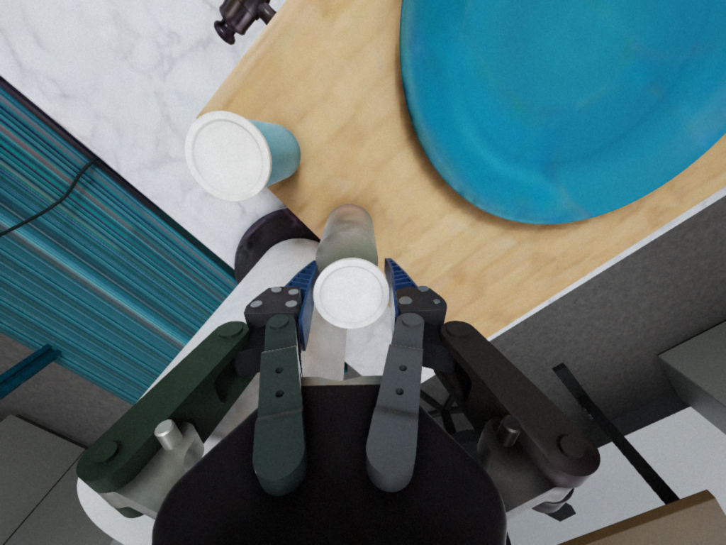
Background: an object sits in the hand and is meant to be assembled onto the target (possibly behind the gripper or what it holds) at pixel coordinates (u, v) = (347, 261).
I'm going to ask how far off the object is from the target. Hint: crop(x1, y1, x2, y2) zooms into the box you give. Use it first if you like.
crop(260, 180, 430, 350)
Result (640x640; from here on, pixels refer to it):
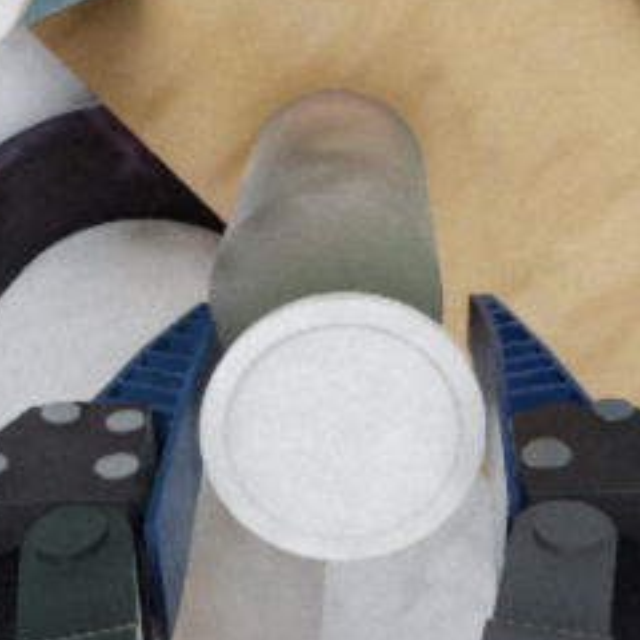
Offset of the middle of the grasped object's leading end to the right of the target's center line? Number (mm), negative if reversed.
3.7
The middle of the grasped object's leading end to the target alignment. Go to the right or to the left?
Left
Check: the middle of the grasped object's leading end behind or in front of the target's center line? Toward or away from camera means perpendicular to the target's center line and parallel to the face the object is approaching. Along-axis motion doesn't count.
Behind
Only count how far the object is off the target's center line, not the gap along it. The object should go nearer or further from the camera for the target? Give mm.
Nearer, 10.0 mm.
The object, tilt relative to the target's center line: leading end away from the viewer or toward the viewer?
Away
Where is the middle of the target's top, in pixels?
(326, 306)
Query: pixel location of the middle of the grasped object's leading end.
(344, 423)
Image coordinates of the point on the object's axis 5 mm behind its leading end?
(344, 438)
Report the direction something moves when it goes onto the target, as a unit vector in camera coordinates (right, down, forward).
[-0.02, -0.43, 0.90]
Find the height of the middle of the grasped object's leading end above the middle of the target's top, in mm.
20.8
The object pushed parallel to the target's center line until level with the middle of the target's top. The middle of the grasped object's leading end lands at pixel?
(346, 361)
